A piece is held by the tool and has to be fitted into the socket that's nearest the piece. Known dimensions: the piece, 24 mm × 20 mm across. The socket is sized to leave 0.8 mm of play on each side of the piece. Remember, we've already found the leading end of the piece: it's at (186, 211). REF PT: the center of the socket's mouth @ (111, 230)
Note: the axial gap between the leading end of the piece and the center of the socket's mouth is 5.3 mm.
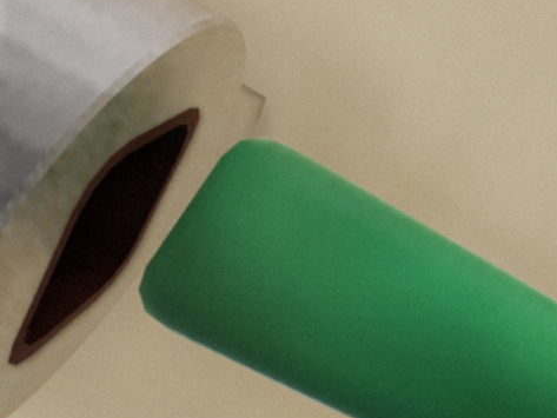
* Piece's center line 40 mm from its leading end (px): (485, 370)
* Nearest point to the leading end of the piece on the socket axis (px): (158, 253)
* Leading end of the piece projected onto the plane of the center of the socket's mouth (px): (140, 187)
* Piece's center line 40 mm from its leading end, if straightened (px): (484, 368)
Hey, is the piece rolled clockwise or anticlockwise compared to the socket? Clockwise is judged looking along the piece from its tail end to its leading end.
Clockwise
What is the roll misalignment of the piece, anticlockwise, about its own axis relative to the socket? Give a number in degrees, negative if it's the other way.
-32
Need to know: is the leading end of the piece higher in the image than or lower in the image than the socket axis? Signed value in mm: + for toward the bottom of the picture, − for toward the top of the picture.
-6
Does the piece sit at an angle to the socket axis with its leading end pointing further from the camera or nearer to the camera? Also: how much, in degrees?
Further, 1 degree
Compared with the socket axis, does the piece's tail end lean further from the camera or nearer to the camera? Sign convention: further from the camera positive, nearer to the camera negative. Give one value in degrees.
-1
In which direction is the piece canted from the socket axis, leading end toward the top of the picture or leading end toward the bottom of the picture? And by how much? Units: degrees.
0 degrees
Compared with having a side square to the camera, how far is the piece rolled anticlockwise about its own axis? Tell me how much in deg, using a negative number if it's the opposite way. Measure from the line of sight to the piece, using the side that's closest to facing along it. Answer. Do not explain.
0
